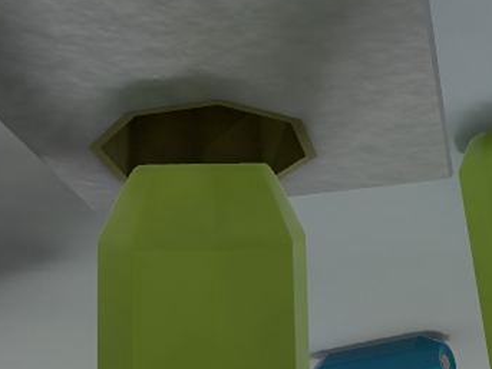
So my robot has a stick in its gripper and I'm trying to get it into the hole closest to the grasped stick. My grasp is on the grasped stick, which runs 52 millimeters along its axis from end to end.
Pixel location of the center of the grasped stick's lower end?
(202, 164)
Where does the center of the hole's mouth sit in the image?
(204, 151)
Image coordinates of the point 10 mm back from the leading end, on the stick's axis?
(203, 270)
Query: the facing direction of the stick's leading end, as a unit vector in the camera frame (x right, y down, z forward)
[-0.01, -0.99, 0.15]
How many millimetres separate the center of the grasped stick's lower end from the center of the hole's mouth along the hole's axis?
4.2 mm
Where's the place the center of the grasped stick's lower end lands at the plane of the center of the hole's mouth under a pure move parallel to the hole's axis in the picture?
(201, 124)
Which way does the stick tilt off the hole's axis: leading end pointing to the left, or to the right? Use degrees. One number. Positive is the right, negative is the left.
-0.2
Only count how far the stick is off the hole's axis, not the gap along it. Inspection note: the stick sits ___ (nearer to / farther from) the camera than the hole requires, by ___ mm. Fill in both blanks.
Nearer to, 6.5 mm
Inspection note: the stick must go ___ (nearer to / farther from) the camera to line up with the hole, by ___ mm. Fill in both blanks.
Farther from, 6.5 mm
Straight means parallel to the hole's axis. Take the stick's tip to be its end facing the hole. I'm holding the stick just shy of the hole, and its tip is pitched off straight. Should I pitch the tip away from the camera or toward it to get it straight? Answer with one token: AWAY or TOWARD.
AWAY
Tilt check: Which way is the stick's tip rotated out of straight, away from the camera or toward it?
The tip is rotated 23.5° toward the camera.
